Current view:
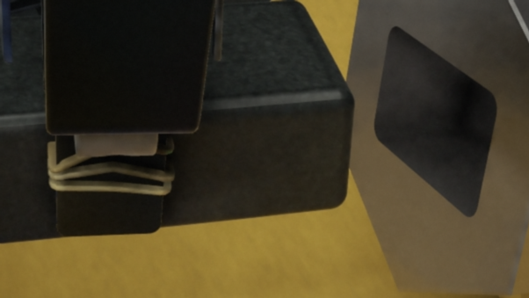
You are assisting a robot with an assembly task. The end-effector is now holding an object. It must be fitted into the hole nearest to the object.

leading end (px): (327, 99)
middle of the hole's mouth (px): (430, 118)
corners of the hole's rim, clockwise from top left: (391, 21), (501, 99), (473, 223), (371, 134)
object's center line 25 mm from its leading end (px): (224, 107)
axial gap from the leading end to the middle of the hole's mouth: 30.3 mm
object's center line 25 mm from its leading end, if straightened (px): (231, 105)
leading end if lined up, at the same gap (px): (325, 126)
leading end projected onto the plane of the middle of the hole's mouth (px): (433, 93)
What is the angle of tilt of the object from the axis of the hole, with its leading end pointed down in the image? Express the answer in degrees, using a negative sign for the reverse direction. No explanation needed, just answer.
-1
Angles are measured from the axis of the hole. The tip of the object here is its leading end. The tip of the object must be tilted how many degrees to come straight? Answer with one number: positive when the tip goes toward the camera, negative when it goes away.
-13°
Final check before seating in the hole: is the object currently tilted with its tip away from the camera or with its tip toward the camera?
It is tilted with its tip 13° toward the camera.
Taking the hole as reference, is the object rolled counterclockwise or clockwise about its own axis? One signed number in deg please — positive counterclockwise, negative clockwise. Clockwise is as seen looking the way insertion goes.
-7
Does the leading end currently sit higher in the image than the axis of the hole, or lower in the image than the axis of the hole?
higher
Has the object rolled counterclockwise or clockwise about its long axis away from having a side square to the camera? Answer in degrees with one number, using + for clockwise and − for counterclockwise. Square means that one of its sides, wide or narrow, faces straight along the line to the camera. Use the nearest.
+32
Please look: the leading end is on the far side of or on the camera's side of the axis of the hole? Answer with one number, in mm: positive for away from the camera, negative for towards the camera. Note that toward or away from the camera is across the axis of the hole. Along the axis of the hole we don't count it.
-1.9
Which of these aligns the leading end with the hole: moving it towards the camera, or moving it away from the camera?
away
